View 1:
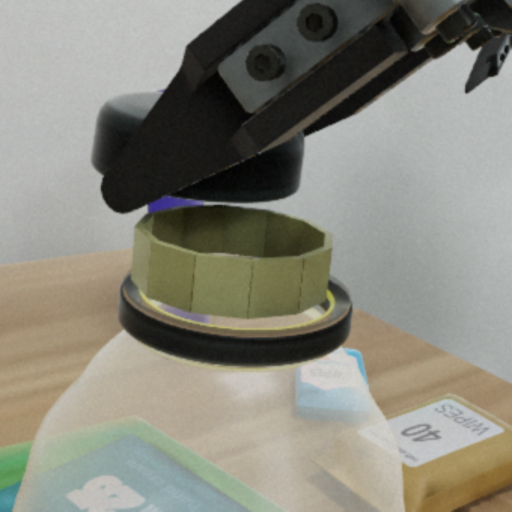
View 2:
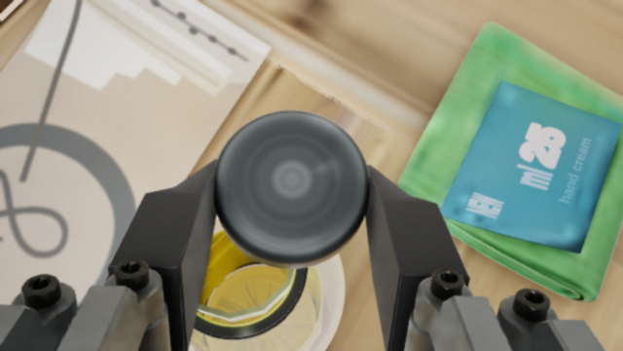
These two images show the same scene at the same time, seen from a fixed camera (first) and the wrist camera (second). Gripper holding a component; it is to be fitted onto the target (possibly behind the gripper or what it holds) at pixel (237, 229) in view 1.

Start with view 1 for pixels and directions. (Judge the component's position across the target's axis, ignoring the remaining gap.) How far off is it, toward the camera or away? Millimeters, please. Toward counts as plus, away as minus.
-19.5 mm
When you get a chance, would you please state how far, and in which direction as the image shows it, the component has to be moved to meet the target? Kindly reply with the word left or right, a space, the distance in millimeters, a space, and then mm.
right 8.4 mm
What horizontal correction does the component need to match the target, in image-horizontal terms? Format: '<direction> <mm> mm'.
right 8.4 mm
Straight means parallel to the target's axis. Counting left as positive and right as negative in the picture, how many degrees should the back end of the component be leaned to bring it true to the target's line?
2°
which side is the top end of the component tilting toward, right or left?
right
